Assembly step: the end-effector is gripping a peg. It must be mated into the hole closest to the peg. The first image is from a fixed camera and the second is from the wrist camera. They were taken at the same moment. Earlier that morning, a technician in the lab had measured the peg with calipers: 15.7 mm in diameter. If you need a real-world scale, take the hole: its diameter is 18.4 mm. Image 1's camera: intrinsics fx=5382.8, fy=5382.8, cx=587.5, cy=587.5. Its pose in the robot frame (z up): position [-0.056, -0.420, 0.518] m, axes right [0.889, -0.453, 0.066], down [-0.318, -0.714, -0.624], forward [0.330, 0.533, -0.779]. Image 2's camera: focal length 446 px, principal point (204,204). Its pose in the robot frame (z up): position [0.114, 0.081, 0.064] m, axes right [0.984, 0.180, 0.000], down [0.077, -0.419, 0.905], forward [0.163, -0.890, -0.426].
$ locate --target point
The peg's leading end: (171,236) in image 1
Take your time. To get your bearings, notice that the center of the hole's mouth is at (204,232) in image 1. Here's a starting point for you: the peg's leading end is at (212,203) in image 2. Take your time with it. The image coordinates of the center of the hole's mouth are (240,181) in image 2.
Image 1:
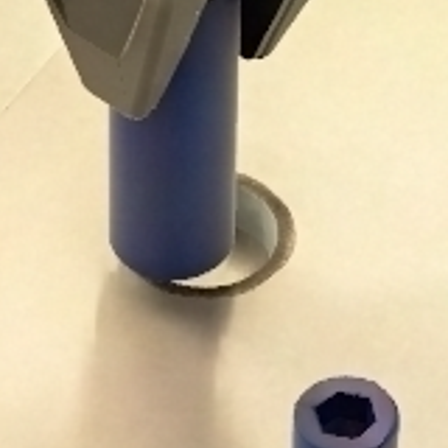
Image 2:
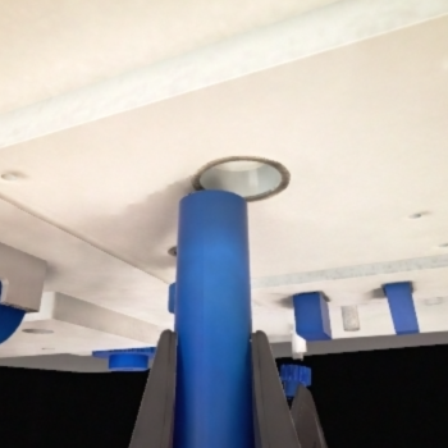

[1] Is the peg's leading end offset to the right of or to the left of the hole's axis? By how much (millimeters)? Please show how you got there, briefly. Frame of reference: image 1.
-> Leading end at (171,236), hole at (204,232)
Gap along the axis ≈ 4.8 mm
Pushed straight in, it lands at (171,261)
Its miss has a component of 32.4 px to the left
Scale that way ≈ 8.01 px/mm
Offset = 32.4 / 8.01 = 4.0 mm
Answer: left, 4.0 mm
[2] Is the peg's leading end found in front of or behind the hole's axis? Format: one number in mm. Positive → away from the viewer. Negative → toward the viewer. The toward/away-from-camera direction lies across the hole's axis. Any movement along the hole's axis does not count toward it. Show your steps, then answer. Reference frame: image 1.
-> Image 1: leading end at (171,236), hole at (204,232)
Image 2: leading end at (212,203), hole at (240,181)
Let g be the gap along the axis, d the offset away from image 1's camera, and s the offset to the right in image 1
s ≈ -4.0 mm
In image 1 it looks -0.5 mm out along the axis: 0.67 g + 0.74 d = -0.5
In image 2 it looks 4.8 mm out along the axis: 0.88 g - 0.36 d + 0.31 s = 4.8
Solving: g = 4.8 mm, d = -5.0 mm
Answer: -5.0
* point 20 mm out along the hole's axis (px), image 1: (205,122)
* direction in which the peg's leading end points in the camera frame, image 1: [-0.07, 0.61, 0.79]
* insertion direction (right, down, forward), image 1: [-0.07, 0.62, 0.78]
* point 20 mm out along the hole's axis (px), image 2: (243,266)
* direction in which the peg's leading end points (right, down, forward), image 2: [0.01, -0.91, 0.42]
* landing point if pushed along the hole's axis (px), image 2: (212,185)
